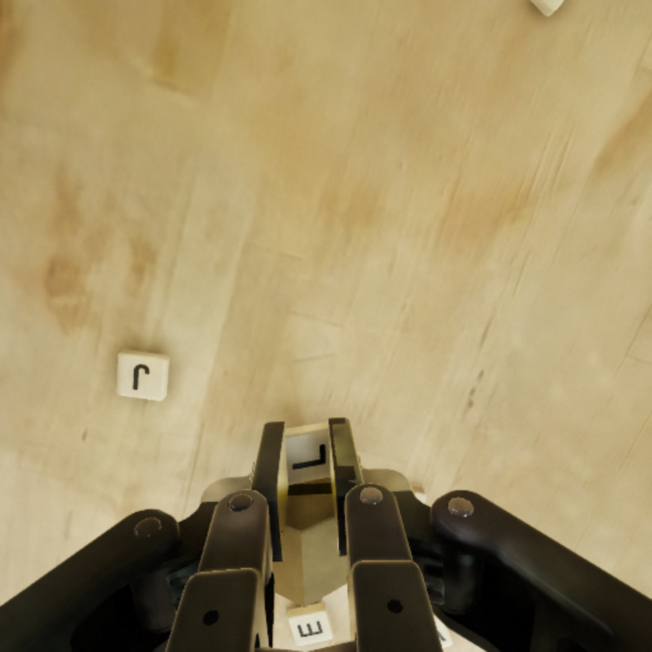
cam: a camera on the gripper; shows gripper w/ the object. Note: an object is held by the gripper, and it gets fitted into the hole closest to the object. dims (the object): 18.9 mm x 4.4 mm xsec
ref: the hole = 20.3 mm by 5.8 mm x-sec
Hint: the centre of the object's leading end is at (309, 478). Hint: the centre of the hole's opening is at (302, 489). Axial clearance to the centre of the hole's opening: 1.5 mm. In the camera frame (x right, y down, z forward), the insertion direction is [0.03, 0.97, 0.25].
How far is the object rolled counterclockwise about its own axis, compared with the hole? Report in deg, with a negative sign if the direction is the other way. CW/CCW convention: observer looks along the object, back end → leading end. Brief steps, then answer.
Across its leading end, its midline runs from (282, 483) to (335, 472)
Matched to the hole, that would run from (282, 479) to (337, 476)
So it's rolled about 14° counterclockwise
Final answer: 14

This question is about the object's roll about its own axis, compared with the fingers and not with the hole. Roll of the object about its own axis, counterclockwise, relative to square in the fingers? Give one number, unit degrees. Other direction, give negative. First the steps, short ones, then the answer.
Across its leading end, its midline runs from (282, 483) to (335, 472)
Square in the fingers, that would run from (282, 479) to (337, 476)
So it's rolled about 14° counterclockwise
Final answer: 14

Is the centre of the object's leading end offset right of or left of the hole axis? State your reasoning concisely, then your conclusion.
Leading end at (309, 478), hole at (302, 489)
Gap along the axis ≈ 1.5 mm
Pushed straight in, it lands at (309, 481)
Its miss has a component of 7.2 px right
Scale that way ≈ 2.96 px/mm
Offset = 7.2 / 2.96 = 2.4 mm
Final answer: right

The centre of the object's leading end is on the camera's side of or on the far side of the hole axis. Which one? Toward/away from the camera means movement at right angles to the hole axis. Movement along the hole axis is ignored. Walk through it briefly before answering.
Leading end at (309, 478), hole at (302, 489)
Gap along the axis ≈ 1.5 mm
Pushed straight in, it lands at (309, 481)
Its miss has a component of 6.9 px away from the camera
Scale that way ≈ 1.86 px/mm
Offset = 6.9 / 1.86 = 3.7 mm
Final answer: far side
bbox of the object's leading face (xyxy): [282, 469, 336, 486]
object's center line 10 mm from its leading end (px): (308, 452)
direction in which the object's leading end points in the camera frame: [0.04, 0.97, 0.25]
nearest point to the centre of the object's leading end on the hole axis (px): (302, 485)
